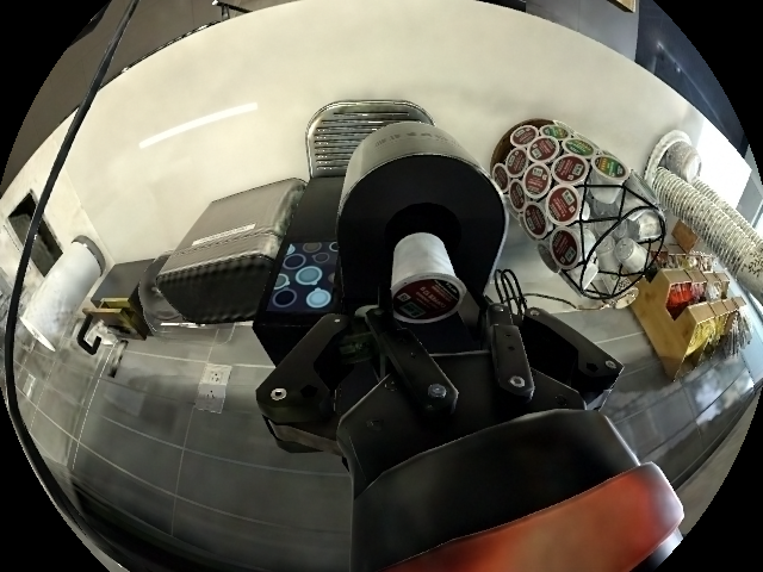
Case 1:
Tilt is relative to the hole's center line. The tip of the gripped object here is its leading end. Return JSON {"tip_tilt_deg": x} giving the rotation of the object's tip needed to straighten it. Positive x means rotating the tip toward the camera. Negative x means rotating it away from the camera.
{"tip_tilt_deg": -4}
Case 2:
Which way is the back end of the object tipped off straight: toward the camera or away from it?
The back end is tipped away from the camera.
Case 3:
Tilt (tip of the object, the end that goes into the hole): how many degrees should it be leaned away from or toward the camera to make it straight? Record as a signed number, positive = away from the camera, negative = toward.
4°
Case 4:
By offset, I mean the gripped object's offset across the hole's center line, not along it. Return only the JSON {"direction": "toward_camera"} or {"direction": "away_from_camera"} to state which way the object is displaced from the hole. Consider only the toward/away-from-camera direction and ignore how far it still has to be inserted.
{"direction": "away_from_camera"}
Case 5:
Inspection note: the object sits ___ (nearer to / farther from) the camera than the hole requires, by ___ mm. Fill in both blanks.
Farther from, 8.9 mm
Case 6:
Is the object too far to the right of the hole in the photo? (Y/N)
N
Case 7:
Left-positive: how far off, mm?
4.9 mm
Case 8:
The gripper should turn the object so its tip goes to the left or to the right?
So the tip goes to the left.
